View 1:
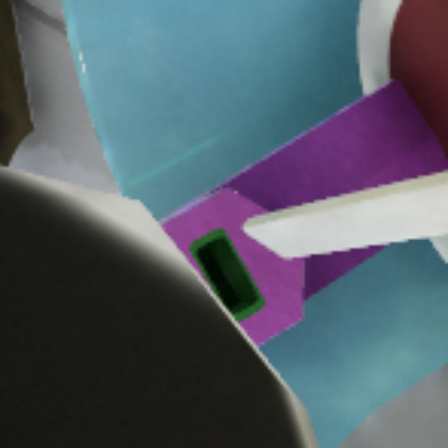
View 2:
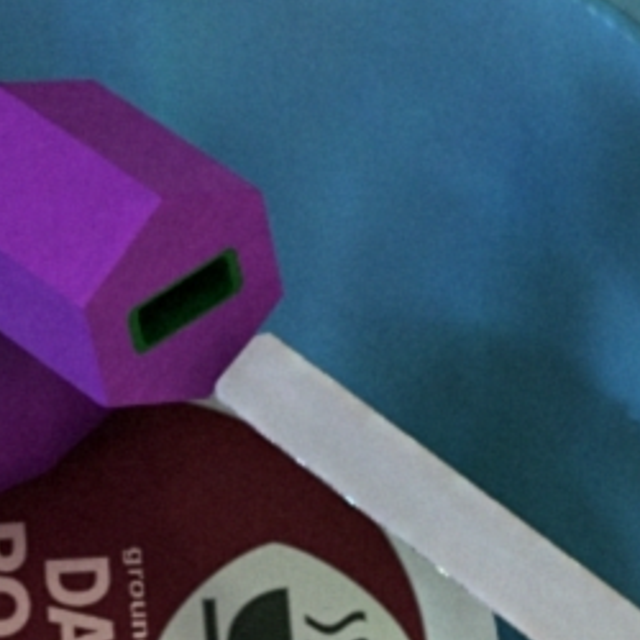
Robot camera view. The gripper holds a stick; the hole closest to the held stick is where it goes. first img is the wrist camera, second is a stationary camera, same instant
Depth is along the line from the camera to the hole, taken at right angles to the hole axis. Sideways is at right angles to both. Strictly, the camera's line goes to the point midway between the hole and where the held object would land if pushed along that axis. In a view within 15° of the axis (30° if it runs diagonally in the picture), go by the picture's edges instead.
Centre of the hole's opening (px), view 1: (227, 275)
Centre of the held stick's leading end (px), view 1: (267, 238)
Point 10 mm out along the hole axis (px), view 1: (247, 271)
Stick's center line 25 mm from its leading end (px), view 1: (335, 227)
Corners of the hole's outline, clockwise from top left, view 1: (194, 250), (223, 234), (260, 300), (231, 317)
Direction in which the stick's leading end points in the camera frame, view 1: [-0.38, 0.14, 0.92]
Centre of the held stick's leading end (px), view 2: (241, 363)
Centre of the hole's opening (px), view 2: (185, 300)
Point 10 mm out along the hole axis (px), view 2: (294, 376)
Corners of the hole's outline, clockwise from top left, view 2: (136, 310), (226, 253), (234, 291), (145, 348)
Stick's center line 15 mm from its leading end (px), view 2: (401, 489)
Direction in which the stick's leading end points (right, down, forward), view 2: [-0.62, -0.46, 0.63]
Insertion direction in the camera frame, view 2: [-0.64, -0.43, 0.63]
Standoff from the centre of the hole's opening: 2.6 mm
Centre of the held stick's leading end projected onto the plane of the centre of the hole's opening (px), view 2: (213, 344)
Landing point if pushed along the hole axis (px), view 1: (262, 239)
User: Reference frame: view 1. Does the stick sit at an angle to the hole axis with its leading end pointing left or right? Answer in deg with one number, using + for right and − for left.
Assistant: -2
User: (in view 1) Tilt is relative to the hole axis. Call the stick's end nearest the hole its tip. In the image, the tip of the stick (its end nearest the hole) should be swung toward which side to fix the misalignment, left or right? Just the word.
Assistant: right
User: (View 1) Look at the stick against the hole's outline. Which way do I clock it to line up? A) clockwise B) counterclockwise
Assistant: A
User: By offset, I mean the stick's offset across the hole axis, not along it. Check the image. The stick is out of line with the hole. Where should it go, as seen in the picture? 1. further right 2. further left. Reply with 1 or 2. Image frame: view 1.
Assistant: 2
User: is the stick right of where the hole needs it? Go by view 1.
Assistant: yes
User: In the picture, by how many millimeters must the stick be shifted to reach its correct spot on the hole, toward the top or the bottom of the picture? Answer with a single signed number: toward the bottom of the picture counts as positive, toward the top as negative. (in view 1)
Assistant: +3.1 mm
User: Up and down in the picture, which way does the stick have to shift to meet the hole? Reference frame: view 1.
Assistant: Down
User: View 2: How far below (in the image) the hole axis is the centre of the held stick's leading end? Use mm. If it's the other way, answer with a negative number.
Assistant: 1.1
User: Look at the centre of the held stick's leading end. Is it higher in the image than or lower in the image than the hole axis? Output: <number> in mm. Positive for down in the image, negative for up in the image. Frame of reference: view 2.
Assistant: 1.1
